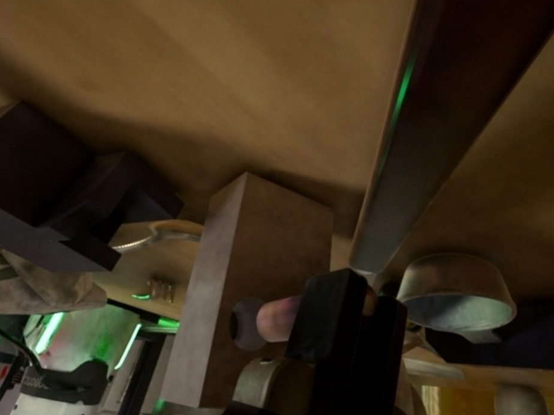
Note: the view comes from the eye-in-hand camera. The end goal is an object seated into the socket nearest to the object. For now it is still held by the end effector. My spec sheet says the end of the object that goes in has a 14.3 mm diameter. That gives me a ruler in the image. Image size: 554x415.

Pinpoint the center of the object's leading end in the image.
[271, 321]
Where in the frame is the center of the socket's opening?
[251, 322]
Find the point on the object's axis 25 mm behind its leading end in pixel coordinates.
[312, 314]
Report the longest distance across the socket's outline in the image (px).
55 px
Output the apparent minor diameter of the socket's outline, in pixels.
44 px
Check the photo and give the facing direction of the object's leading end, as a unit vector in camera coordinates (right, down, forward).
[-0.64, 0.38, 0.67]
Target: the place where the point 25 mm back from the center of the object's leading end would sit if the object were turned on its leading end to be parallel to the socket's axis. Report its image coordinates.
[312, 316]
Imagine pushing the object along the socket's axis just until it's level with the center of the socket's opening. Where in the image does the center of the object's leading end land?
[256, 323]
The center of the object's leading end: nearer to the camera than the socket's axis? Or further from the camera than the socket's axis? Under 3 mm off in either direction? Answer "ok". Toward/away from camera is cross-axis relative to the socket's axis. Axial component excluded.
ok
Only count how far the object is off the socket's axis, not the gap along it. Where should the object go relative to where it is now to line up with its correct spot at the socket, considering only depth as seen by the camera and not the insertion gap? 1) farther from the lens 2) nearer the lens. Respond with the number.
2
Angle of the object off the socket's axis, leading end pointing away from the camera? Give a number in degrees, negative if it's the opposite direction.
0
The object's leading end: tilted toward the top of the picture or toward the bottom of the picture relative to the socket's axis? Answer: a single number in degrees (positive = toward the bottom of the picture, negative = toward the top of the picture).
1
